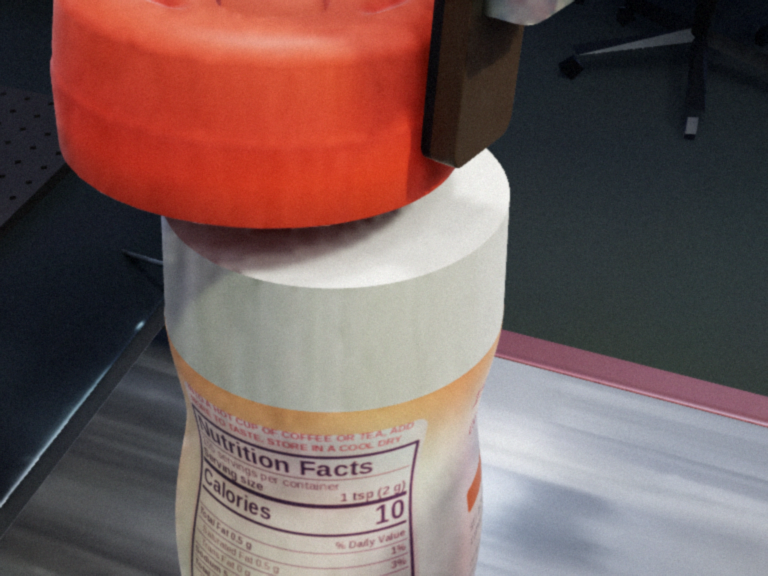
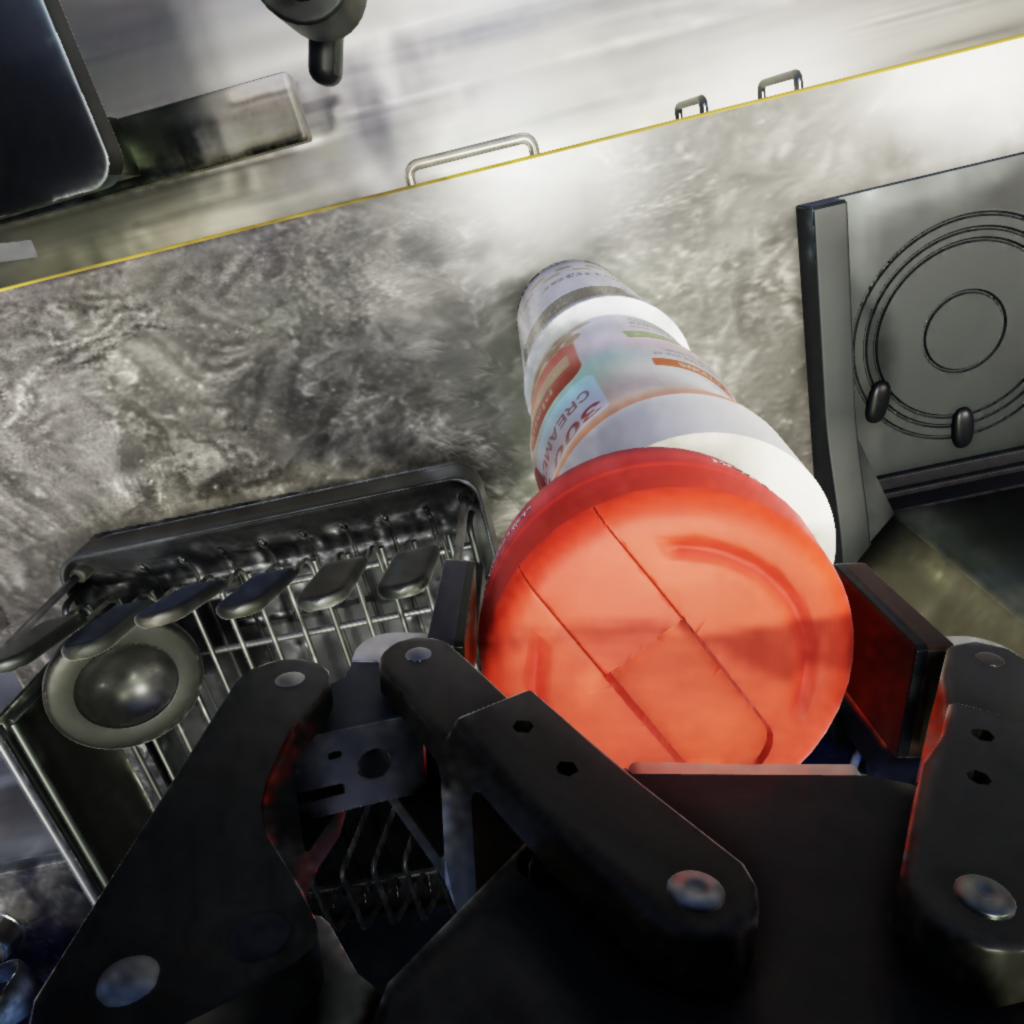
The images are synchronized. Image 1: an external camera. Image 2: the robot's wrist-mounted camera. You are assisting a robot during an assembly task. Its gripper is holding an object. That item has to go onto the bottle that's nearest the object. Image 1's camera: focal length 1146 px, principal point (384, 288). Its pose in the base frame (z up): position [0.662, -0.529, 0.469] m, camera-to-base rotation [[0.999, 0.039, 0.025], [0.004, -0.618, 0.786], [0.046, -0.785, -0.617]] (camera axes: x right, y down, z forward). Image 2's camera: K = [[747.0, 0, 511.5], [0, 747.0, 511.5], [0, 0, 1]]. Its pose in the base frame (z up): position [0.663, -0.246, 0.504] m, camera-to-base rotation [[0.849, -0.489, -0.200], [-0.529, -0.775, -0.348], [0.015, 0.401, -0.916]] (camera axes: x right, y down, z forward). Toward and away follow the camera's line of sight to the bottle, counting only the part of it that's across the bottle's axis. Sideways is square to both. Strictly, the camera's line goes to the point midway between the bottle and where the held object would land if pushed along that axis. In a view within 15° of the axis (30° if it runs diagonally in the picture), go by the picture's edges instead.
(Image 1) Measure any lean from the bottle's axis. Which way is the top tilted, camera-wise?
Away from the camera.
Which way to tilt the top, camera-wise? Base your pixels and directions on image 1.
Toward the camera.
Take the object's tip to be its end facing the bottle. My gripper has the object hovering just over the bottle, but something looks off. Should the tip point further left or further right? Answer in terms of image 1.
Further right.
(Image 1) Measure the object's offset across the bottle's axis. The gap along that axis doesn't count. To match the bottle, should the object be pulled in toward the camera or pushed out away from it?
Pulled in
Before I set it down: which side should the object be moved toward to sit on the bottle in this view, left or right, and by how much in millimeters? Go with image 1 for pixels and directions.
Right, 13.9 millimeters
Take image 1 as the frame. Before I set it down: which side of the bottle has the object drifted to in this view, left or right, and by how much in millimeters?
Left, 13.9 millimeters
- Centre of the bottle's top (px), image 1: (336, 183)
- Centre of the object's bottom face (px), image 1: (264, 136)
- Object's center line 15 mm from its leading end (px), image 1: (266, 62)
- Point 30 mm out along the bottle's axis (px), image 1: (340, 40)
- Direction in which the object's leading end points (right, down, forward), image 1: [-0.08, 0.84, 0.54]
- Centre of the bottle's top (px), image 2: (695, 569)
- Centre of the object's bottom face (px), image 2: (643, 607)
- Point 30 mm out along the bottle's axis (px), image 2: (731, 640)
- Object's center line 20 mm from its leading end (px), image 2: (660, 649)
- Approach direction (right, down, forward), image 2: [-0.01, -0.40, 0.92]
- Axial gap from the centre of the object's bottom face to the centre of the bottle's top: 8.1 mm
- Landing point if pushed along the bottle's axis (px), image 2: (637, 589)
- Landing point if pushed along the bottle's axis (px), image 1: (265, 173)
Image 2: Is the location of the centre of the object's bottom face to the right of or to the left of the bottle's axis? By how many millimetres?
Left, 14.3 mm
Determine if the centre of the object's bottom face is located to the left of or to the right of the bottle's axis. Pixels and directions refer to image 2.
Left
